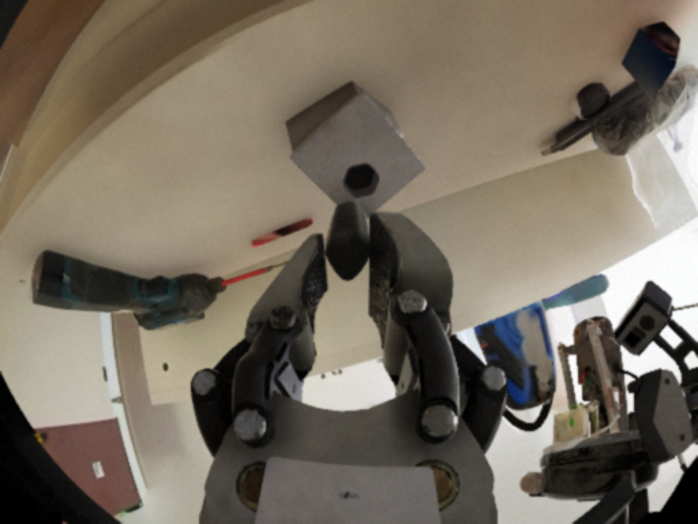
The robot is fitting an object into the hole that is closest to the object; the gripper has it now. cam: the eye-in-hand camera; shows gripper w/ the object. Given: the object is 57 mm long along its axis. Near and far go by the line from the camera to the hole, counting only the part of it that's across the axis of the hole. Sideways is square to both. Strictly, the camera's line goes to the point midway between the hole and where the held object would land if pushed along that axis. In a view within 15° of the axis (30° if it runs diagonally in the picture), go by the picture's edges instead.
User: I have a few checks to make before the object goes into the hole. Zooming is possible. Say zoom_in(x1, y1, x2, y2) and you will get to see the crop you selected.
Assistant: zoom_in(280, 150, 430, 300)
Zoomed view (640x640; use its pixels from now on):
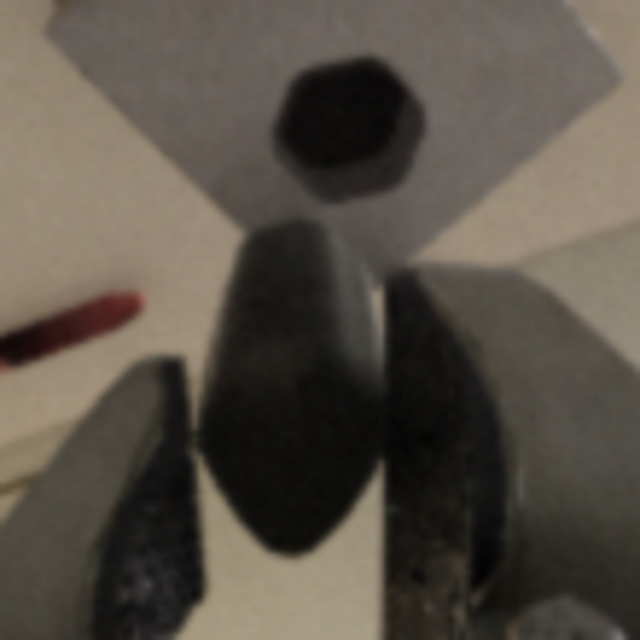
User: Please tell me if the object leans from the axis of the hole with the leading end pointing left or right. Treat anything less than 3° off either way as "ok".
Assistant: Right
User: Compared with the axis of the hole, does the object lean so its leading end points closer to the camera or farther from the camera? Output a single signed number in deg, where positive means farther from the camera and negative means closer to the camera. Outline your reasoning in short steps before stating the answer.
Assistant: Leading end at (296,235)
50 mm back along its center line: (292,493)
If it were straight, that would be at (347,421)
The difference has a component of 53.0 px farther from the camera
At about 9.65 px/mm, that's 53.0 / 9.65 = 5.5 mm
Its tail end leans asin(5.5 / 50) = 6° that way, so its leading end points closer to the camera
So: -6
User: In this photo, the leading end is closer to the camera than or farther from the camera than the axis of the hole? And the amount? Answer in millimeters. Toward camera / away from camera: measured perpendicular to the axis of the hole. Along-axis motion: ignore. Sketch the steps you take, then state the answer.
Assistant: Leading end at (296,235), hole at (349,131)
Gap along the axis ≈ 3.5 mm
Pushed straight in, it lands at (293,226)
Its miss has a component of 69.8 px farther from the camera
Scale that way ≈ 7.61 px/mm
Offset = 69.8 / 7.61 = 9.2 mm
So: Farther, 9.2 mm
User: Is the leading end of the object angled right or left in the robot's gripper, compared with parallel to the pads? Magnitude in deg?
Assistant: Right, 1°
